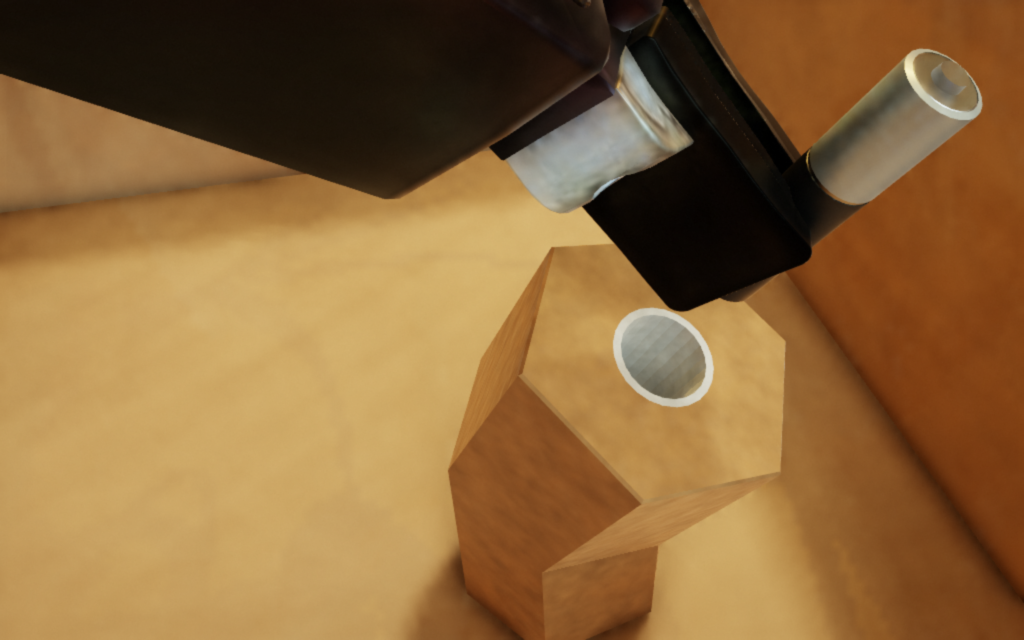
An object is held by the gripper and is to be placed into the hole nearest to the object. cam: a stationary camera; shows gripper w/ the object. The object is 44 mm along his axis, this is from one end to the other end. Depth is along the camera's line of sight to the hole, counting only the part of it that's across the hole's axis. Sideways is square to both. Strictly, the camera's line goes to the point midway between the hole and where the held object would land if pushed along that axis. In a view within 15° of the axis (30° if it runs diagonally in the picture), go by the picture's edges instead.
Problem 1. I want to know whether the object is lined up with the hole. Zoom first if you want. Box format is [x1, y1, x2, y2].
[530, 50, 960, 480]
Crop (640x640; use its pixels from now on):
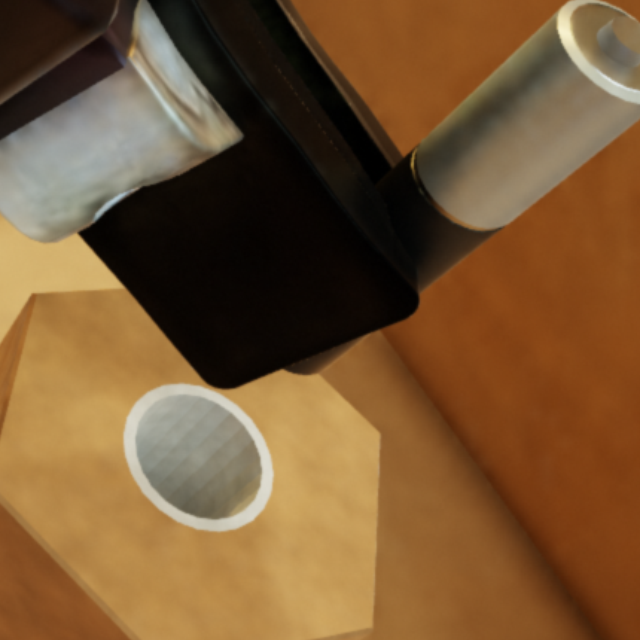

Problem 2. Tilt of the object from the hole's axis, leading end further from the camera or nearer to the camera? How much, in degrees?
0°

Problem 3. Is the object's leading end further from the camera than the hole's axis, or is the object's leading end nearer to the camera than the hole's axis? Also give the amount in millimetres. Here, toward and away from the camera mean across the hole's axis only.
Further, 5.3 mm

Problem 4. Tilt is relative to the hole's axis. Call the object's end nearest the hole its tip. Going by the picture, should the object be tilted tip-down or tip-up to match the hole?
tip-down

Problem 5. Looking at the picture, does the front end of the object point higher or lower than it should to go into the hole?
higher

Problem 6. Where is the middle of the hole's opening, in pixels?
x=199, y=455

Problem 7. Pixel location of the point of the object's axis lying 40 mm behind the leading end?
x=590, y=70

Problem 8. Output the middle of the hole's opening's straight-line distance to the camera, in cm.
13.8 cm

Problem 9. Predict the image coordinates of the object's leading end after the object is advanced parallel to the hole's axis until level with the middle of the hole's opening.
x=209, y=416
